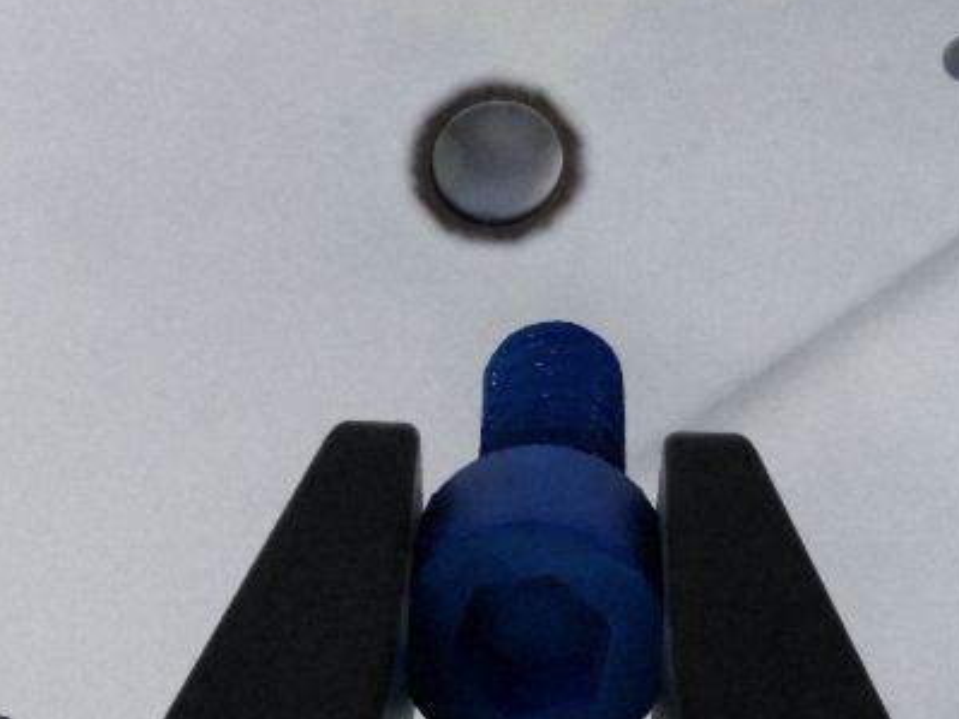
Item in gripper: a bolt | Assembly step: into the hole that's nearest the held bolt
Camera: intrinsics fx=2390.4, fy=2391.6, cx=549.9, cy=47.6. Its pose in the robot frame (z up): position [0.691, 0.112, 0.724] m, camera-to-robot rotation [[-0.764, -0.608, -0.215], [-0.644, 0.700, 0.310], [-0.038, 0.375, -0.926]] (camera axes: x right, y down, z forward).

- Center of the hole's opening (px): (496, 164)
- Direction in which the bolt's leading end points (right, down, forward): [0.03, -0.29, 0.96]
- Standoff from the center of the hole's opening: 33.4 mm
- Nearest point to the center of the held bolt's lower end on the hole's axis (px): (461, 415)
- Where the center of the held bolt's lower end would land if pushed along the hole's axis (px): (572, 136)
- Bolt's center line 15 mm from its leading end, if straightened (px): (543, 533)
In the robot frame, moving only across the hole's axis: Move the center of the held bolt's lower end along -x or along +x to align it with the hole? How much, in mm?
2.5 mm +x
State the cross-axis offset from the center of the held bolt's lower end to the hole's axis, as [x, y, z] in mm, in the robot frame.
[2.5, 5.0, 0.0]
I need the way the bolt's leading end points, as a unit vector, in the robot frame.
[-0.06, 0.08, -1.00]
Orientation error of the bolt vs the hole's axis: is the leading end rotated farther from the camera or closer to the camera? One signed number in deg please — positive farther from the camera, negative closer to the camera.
5
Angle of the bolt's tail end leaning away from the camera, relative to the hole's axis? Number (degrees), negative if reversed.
-5
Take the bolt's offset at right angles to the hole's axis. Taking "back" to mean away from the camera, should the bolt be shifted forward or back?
back
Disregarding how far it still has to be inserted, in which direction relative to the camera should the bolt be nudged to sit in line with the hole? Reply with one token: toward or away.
away
